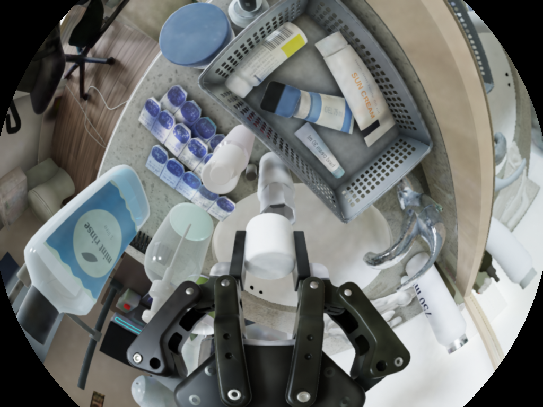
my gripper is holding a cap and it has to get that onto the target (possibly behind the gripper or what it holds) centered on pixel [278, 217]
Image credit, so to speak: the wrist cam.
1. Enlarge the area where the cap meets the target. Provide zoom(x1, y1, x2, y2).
zoom(220, 180, 320, 280)
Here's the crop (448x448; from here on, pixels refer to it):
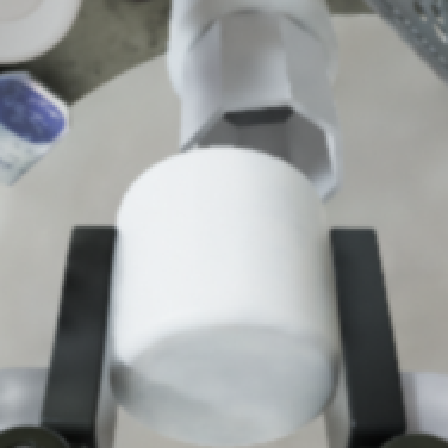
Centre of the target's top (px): (263, 168)
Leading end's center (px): (221, 221)
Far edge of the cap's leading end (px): (226, 288)
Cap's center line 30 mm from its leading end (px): (224, 367)
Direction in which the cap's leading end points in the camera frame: [-0.02, -0.59, 0.81]
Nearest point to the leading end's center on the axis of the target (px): (265, 193)
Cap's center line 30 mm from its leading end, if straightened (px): (224, 357)
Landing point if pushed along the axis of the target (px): (220, 196)
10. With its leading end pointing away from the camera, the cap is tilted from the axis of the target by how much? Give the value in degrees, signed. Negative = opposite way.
-4
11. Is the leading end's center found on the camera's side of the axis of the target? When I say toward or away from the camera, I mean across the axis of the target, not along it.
No
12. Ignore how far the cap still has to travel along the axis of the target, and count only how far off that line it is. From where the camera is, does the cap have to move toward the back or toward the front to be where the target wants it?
front
